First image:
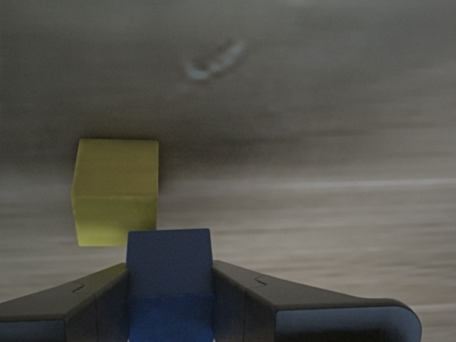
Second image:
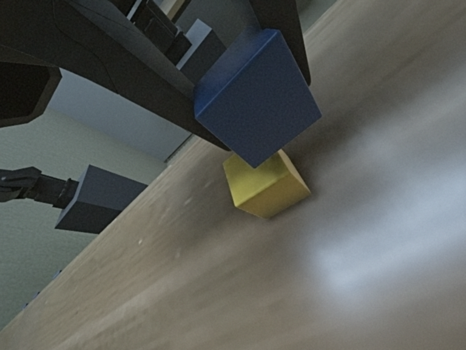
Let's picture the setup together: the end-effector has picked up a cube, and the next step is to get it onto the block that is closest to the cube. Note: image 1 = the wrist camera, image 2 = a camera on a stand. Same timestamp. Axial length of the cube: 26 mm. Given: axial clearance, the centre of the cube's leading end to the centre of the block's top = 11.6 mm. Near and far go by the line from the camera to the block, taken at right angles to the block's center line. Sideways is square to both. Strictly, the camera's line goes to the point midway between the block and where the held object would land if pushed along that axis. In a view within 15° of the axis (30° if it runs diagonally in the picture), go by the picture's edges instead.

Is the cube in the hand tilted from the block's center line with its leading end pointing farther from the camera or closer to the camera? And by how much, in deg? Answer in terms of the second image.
Closer, 8 degrees
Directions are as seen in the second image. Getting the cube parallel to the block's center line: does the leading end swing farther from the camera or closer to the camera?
Farther
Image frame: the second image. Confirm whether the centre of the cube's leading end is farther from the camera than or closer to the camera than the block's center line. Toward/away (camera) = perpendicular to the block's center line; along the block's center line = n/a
Closer
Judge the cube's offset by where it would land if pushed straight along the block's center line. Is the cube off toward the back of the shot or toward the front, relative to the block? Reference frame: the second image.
Toward the front
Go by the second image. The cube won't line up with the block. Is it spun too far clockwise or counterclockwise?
It's spun 3° too far counterclockwise.
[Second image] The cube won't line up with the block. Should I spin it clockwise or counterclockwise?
Spin it 3° clockwise.
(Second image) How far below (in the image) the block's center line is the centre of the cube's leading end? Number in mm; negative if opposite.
-17
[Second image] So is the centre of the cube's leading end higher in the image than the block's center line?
Yes
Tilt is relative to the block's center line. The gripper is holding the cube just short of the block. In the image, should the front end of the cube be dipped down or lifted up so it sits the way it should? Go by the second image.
up
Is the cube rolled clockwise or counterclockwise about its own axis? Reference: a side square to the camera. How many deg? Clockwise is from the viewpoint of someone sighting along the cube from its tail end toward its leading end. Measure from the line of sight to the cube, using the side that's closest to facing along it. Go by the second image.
0 degrees
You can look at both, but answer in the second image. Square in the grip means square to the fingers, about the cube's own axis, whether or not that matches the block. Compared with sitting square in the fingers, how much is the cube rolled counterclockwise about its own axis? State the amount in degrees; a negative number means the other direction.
1
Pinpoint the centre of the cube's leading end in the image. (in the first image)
(170, 254)
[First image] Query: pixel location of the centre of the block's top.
(116, 223)
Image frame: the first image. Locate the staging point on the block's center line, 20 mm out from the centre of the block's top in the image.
(112, 275)
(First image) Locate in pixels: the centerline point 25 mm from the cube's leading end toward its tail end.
(171, 319)
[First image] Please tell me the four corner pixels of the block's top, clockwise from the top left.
(69, 196), (158, 197), (156, 247), (77, 247)
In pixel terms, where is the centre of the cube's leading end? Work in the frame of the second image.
(272, 127)
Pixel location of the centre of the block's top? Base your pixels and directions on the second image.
(249, 166)
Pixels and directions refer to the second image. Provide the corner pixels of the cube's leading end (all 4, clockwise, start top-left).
(238, 135), (288, 90), (324, 116), (254, 170)
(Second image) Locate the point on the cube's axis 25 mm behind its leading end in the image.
(225, 69)
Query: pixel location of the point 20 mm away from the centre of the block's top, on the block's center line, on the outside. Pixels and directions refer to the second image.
(219, 144)
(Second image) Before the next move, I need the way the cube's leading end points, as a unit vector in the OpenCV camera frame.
[0.65, 0.47, 0.60]
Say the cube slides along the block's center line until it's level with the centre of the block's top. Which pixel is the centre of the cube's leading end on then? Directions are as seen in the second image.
(285, 143)
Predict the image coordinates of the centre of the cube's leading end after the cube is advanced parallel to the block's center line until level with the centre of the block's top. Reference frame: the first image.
(169, 226)
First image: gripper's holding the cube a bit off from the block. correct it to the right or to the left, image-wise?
to the left
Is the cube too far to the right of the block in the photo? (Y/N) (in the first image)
Y
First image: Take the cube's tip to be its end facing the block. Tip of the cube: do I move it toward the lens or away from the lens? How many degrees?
Toward the lens, 8°
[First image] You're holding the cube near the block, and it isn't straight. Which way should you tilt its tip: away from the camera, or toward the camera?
toward
